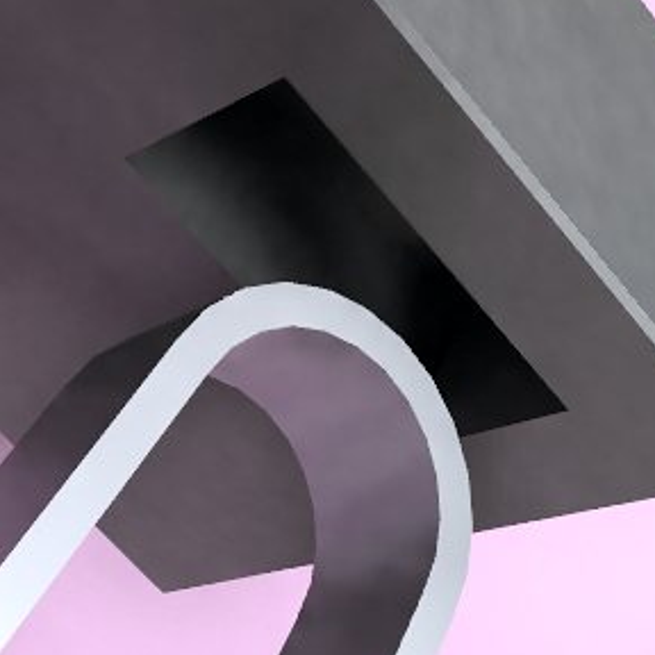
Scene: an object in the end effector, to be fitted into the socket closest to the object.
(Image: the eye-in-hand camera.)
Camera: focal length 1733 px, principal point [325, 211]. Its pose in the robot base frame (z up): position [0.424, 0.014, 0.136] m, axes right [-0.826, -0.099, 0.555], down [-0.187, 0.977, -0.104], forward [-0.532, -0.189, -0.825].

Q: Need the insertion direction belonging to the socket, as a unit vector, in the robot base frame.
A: [-0.57, -0.79, -0.23]
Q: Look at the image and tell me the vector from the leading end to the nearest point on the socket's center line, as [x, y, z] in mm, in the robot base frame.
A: [2.4, -2.1, 1.4]
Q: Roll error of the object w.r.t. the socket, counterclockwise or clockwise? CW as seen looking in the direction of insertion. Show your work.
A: Across its leading end, its midline runs from [277, 293] to [404, 429]
Matched to the socket, that would run from [279, 292] to [401, 429]
So it's rolled about 2° counterclockwise
=> counterclockwise
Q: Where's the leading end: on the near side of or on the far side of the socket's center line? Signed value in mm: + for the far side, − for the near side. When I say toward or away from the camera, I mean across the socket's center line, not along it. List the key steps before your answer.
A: Leading end at [341, 362], socket at [344, 282]
Gap along the axis ≈ 2.5 mm
Pushed straight in, it lands at [360, 329]
Its miss has a component of 31.8 px to the far side
Scale that way ≈ 11.39 px/mm
Offset = 31.8 / 11.39 = 2.8 mm
=> +2.8
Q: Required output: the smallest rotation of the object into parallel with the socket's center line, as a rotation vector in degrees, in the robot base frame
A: [1, -1, 0]
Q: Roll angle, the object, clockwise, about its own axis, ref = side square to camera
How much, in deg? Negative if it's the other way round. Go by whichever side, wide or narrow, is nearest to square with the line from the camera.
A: +25
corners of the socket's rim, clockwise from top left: [123, 157], [284, 76], [569, 410], [393, 454]
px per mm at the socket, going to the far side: 11.7
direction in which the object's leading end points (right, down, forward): [0.43, -0.64, 0.63]
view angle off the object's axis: 55°
